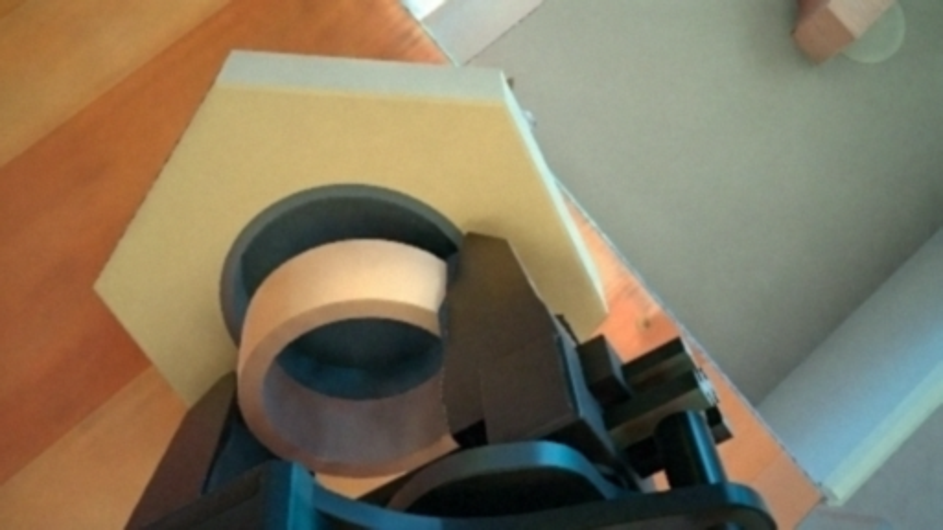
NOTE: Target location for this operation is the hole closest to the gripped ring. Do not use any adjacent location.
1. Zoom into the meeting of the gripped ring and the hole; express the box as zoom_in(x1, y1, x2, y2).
zoom_in(130, 50, 610, 530)
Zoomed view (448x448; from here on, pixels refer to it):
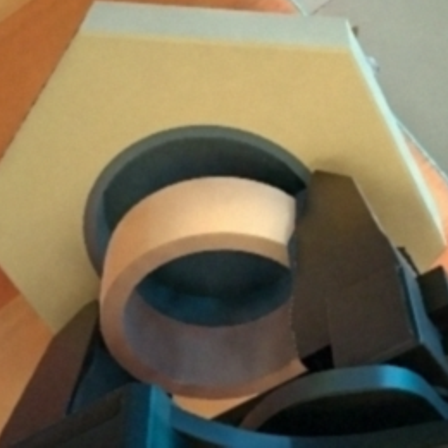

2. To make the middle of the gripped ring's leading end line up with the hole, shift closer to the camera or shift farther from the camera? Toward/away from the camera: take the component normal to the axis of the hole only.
closer

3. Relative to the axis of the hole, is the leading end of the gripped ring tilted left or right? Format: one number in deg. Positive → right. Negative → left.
-5

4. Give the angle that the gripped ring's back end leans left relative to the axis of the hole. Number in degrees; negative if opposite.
-5

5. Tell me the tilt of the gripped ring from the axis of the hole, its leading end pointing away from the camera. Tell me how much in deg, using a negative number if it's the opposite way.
-6

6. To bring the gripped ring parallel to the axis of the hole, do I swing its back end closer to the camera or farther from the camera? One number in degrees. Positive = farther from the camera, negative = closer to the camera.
-6
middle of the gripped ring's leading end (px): [218, 263]
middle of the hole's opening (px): [209, 236]
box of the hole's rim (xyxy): [95, 137, 321, 325]
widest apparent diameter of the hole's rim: 227 px
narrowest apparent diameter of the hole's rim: 188 px
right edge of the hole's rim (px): [321, 249]
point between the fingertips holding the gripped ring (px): [226, 274]
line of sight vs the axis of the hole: 33°
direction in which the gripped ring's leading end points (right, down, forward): [-0.11, -0.61, 0.78]
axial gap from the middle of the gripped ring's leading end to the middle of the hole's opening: 5.2 mm
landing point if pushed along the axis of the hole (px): [220, 248]
